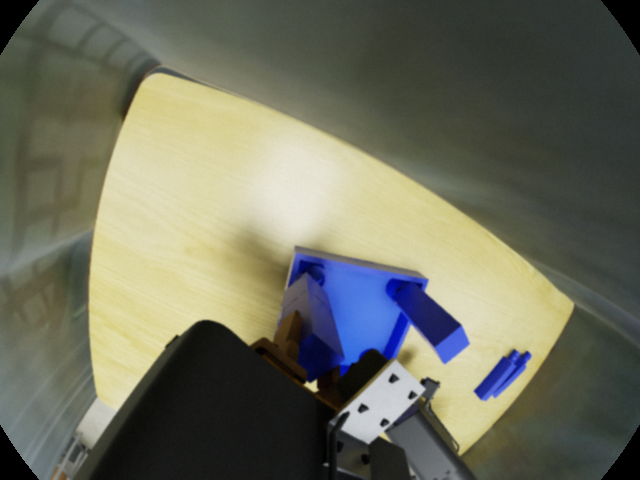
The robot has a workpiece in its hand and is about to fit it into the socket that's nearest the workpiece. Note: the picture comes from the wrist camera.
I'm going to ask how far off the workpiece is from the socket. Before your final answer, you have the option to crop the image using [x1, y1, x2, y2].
[250, 260, 350, 360]
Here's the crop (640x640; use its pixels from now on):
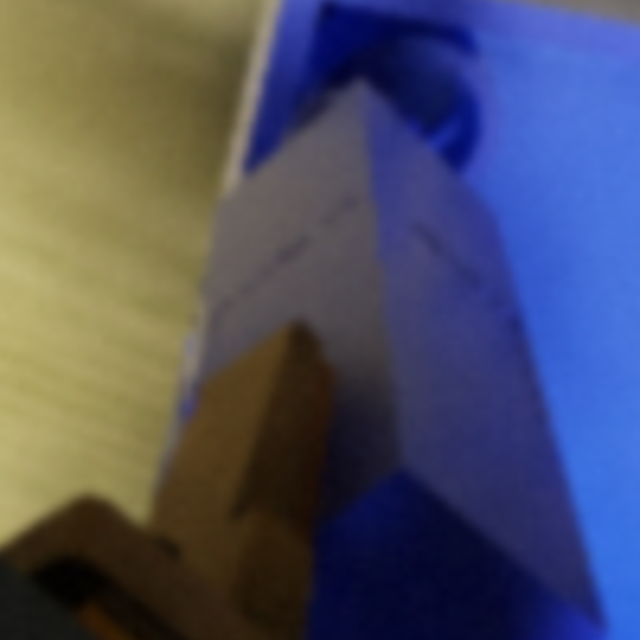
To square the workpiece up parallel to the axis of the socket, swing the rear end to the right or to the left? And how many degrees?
2° right
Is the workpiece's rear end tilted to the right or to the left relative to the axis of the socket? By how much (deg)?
2° left
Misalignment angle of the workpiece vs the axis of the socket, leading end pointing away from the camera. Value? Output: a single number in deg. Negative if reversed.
0
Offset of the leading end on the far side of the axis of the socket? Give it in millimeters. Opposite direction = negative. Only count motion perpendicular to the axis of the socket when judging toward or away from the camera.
0
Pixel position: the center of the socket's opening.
(406, 127)
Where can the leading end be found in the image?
(350, 143)
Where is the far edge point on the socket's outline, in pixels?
(420, 194)
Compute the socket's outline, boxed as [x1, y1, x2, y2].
[331, 56, 481, 195]
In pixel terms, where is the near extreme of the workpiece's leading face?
(337, 86)
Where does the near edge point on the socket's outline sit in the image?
(392, 57)
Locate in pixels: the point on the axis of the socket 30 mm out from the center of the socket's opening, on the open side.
(427, 205)
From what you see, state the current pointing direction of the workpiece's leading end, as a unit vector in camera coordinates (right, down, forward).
[-0.09, -0.23, 0.97]
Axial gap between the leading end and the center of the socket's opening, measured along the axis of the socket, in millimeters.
Unclear at this size: probably 0 to 12 mm. A closer look would settle it.
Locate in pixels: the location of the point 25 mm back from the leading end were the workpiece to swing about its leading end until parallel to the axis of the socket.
(361, 209)
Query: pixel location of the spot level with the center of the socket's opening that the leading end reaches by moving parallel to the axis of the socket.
(349, 141)
